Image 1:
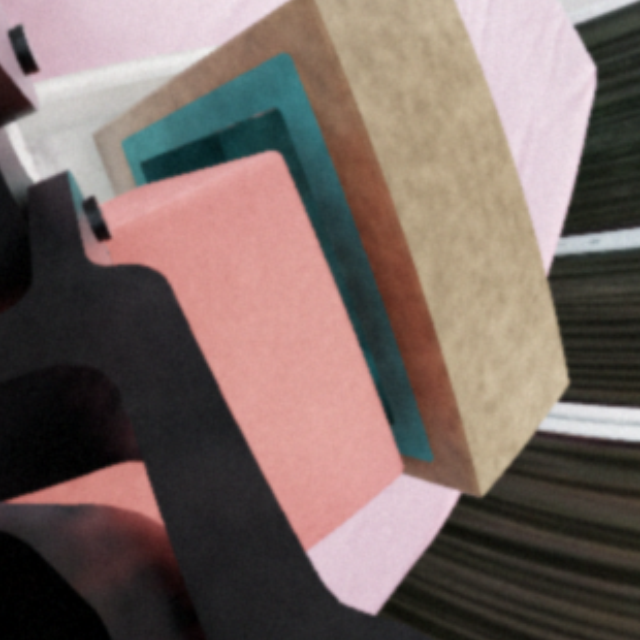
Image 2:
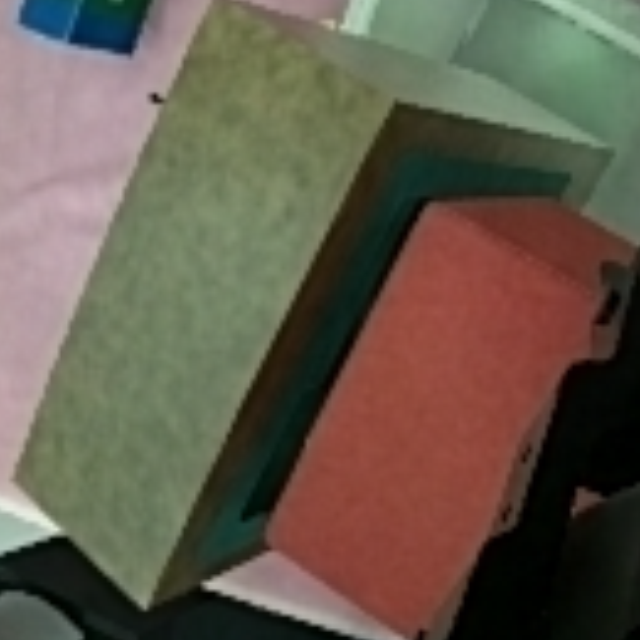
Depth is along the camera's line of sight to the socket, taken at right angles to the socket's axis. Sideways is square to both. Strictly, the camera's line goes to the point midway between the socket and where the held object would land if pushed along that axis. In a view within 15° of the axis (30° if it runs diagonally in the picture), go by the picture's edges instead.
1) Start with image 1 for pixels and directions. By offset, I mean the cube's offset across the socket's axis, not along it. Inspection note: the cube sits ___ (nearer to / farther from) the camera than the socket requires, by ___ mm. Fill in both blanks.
Nearer to, 7.8 mm
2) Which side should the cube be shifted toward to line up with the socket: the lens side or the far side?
the far side
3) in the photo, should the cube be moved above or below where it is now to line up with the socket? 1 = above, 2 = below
1
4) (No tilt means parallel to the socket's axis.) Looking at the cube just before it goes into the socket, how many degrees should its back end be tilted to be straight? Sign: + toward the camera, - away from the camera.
+4°
